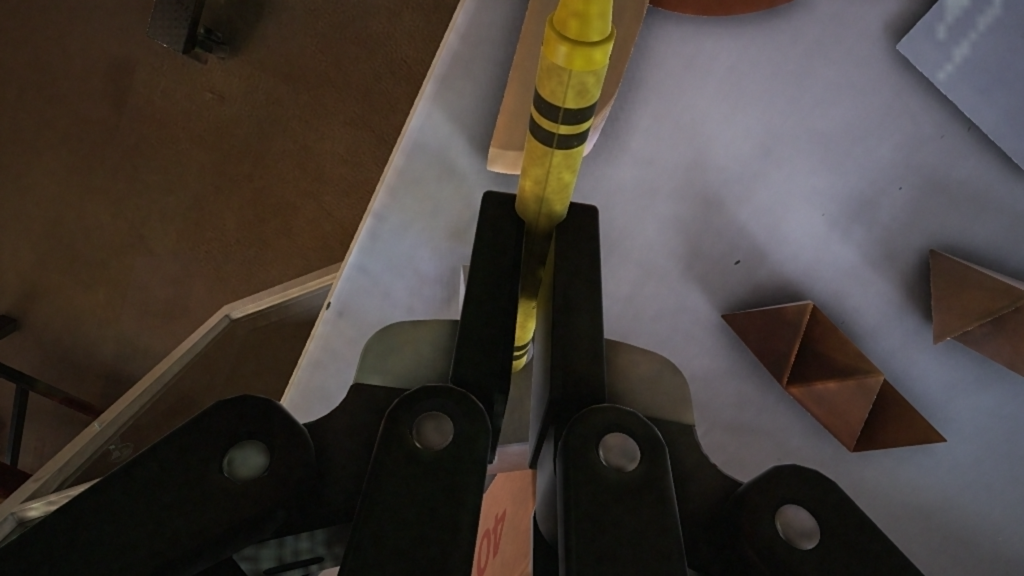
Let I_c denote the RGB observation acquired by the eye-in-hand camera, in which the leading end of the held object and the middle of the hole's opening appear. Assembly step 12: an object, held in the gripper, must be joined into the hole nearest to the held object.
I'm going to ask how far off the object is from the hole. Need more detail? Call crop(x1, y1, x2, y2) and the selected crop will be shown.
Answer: crop(410, 260, 580, 430)
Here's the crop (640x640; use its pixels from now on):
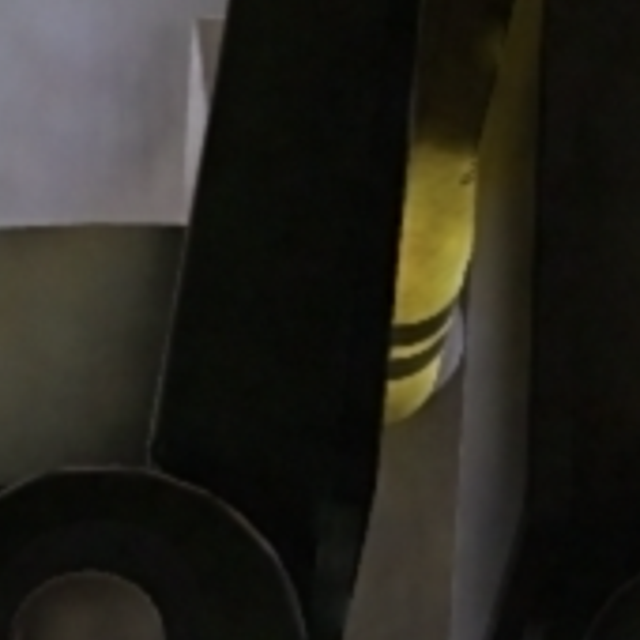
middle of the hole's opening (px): (379, 328)
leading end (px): (368, 366)
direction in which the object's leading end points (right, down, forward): [-0.11, 0.56, 0.82]
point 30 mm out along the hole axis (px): (442, 81)
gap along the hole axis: 1.1 mm
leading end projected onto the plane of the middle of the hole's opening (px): (366, 373)
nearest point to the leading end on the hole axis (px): (381, 321)
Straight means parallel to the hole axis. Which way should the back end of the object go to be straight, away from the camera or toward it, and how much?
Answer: Toward the camera, 4 degrees.
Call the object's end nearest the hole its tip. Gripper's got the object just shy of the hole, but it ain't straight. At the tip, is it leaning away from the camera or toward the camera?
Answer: Toward
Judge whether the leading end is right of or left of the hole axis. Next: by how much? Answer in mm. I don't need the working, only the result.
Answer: 0.1 mm left
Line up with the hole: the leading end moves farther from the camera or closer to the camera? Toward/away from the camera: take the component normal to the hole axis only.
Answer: farther
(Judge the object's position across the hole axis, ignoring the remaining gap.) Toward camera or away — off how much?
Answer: 3.2 mm toward the camera.
